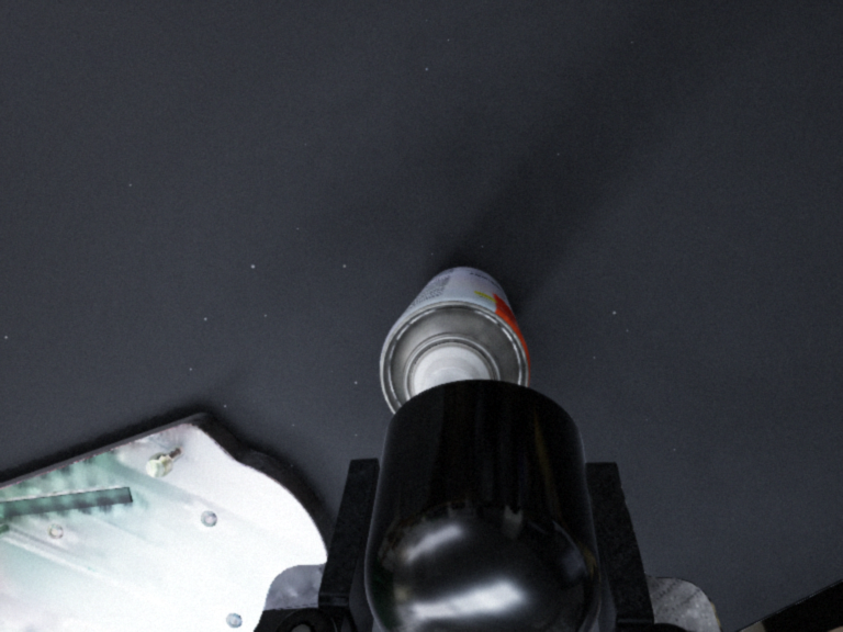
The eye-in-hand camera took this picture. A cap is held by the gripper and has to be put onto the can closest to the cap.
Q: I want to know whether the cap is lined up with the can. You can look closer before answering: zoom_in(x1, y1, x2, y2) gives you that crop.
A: zoom_in(180, 212, 600, 632)
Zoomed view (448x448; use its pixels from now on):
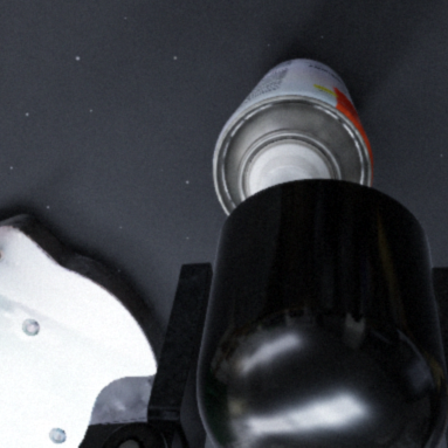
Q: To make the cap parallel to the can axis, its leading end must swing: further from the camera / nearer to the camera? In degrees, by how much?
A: Further, 26°
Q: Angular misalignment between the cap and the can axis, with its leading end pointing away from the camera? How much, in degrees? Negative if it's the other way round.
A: -26
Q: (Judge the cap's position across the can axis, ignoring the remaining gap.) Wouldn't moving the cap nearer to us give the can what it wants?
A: Yes
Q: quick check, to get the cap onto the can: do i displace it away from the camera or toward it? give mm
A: toward the camera, 10.1 mm
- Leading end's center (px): (321, 256)
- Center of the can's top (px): (288, 196)
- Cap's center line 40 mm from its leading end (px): (319, 412)
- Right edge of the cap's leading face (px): (428, 263)
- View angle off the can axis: 18°
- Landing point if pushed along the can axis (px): (321, 233)
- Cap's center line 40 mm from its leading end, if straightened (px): (324, 341)
